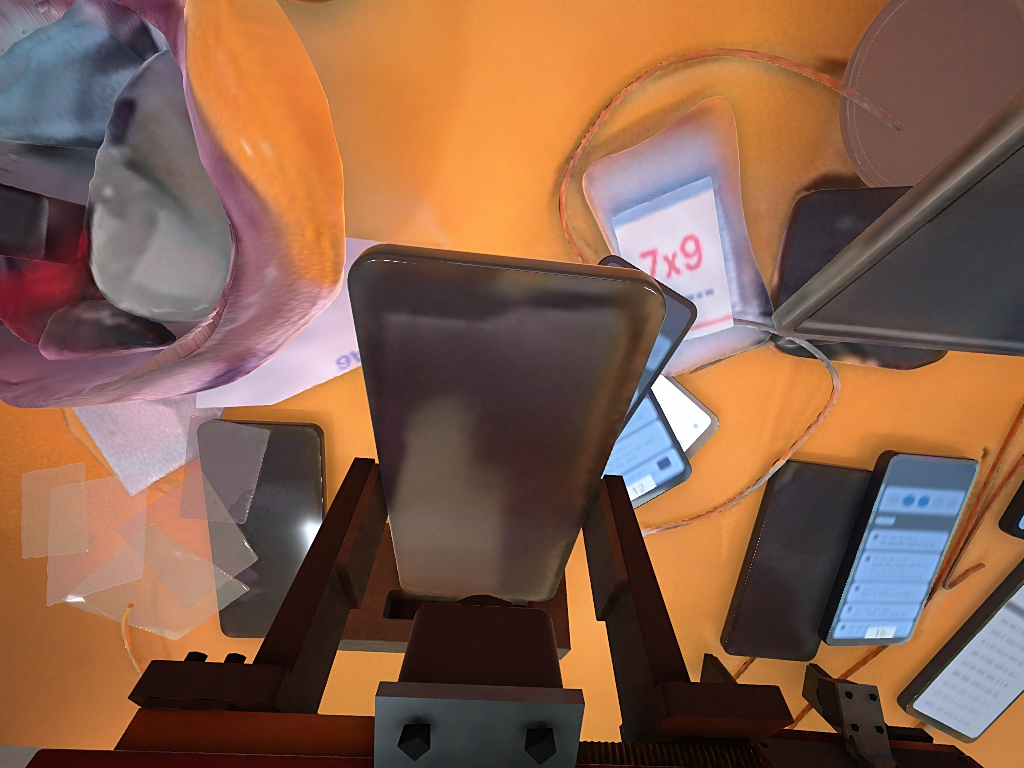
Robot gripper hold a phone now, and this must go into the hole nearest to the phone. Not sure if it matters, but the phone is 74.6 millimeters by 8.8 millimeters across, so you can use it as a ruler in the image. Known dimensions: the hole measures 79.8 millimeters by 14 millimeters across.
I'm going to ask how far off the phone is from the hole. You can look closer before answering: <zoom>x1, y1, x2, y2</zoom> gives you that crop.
<zoom>210, 120, 780, 690</zoom>
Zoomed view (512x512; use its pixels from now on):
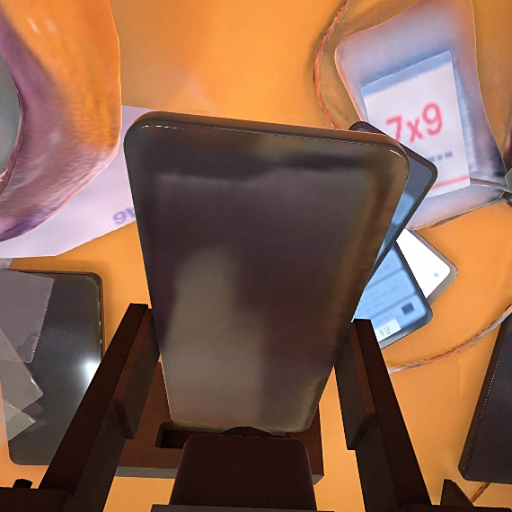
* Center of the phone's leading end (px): (240, 422)
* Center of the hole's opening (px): (224, 437)
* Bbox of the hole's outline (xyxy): [154, 421, 290, 454]
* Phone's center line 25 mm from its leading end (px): (243, 400)
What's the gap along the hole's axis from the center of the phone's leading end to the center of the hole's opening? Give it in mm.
Hard to tell from nearly end-on: probably 11 to 36 mm. A side view would help.
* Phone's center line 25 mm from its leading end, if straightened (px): (242, 406)
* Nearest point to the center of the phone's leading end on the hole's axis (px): (224, 424)
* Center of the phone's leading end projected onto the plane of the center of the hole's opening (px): (239, 435)
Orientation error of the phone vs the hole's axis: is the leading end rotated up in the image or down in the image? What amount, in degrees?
6 deg down
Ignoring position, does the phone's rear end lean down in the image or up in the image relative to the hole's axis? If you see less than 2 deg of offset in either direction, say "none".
Up
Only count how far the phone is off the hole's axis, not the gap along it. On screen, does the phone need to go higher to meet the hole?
No
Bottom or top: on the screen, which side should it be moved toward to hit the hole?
bottom
